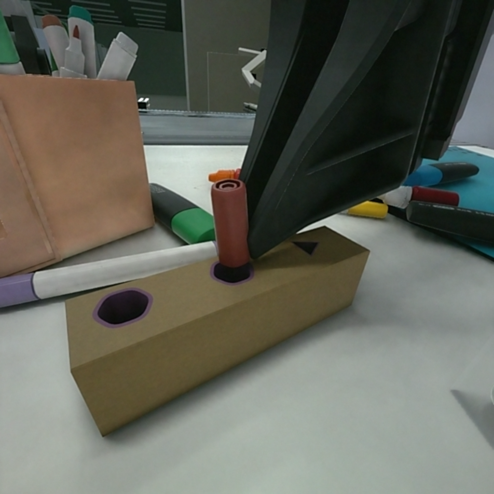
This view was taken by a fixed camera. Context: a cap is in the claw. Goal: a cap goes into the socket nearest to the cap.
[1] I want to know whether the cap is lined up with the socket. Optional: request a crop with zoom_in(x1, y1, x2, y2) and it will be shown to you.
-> zoom_in(150, 150, 330, 330)
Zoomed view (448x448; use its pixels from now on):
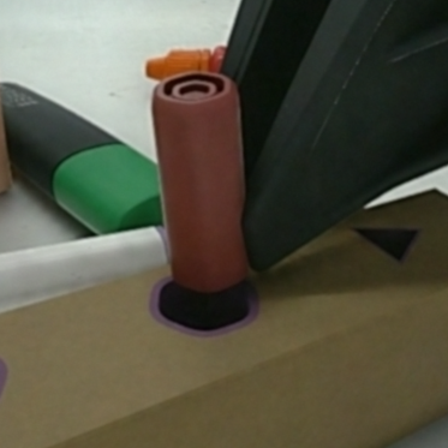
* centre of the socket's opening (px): (204, 300)
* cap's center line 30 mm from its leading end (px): (194, 90)
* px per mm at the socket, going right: 6.7
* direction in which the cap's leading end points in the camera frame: [0.04, 0.80, 0.61]
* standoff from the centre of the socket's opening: 1.2 mm
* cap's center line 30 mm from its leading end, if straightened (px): (216, 82)
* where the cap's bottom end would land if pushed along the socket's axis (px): (210, 273)
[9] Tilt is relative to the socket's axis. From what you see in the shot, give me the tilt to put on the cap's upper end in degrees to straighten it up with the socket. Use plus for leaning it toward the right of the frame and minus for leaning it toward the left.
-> 6°
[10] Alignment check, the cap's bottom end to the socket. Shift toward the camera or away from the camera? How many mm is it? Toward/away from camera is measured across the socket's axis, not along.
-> toward, 7.1 mm
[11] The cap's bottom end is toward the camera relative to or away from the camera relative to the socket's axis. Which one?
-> away
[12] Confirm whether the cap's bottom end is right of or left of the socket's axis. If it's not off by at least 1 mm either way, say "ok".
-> ok
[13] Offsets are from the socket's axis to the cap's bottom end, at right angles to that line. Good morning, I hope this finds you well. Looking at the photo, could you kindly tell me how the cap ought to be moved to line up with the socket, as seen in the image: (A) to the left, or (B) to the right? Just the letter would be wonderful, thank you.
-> A
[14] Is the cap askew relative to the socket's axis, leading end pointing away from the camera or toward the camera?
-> away
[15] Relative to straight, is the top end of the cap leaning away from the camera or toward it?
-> It leans 6 degrees toward the camera.
